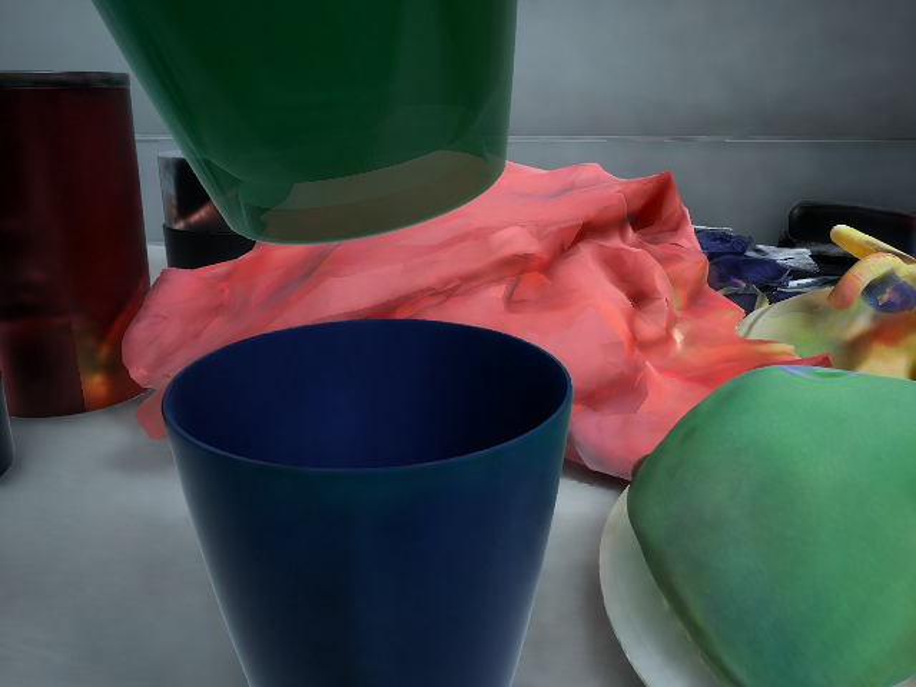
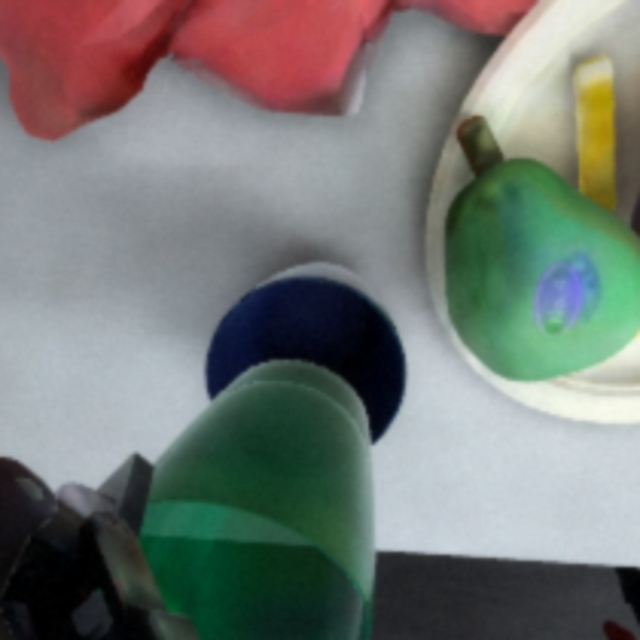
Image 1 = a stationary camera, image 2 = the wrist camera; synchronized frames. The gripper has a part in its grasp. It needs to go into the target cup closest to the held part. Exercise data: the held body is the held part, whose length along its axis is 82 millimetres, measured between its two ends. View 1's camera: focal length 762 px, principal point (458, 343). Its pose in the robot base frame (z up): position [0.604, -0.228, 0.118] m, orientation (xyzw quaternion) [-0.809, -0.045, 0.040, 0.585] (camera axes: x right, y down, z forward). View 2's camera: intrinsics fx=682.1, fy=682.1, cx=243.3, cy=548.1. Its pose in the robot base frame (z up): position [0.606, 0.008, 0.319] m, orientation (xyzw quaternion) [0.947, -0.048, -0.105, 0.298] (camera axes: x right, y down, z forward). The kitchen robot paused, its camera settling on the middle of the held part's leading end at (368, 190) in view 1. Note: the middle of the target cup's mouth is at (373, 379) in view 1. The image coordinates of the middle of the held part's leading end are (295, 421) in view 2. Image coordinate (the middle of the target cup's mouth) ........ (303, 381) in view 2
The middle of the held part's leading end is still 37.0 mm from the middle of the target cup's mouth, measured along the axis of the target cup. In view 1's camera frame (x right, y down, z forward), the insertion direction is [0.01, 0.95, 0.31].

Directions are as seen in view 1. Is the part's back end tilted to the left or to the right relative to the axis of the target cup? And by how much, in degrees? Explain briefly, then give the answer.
Leading end at (368, 190)
30 mm back along its center line: (326, 14)
If it were straight, that would be at (359, 11)
The difference has a component of 32.9 px to the left
At about 6.08 px/mm, that's 32.9 / 6.08 = 5.4 mm
Its back end leans asin(5.4 / 30) = 10° that way, so its leading end points to the right
Final answer: 10 degrees left
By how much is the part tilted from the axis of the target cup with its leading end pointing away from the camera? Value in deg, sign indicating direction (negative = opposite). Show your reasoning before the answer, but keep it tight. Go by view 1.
If it were straight, the part would be seen about 83° from end-on
It's seen about 73° from end-on
Its back end leans 83 - 73 = 10° nearer to the camera, so its leading end points further from the camera
Final answer: 10
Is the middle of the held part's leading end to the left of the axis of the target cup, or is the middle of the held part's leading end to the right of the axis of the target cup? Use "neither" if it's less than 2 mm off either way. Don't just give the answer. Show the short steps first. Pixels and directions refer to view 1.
Leading end at (368, 190), target cup at (373, 379)
Gap along the axis ≈ 37.0 mm
Pushed straight in, it lands at (377, 380)
Its miss has a component of 3.4 px to the right
Scale that way ≈ 5.1 px/mm
Offset = 3.4 / 5.1 = 0.7 mm
Final answer: neither
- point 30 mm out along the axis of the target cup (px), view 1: (366, 228)
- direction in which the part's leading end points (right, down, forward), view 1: [0.17, 0.86, 0.49]
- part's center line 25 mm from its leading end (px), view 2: (278, 469)
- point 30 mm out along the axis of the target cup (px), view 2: (295, 413)
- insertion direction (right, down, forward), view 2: [0.17, -0.58, 0.80]
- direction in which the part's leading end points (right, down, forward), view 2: [0.26, -0.73, 0.63]
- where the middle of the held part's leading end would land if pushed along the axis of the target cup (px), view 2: (305, 381)
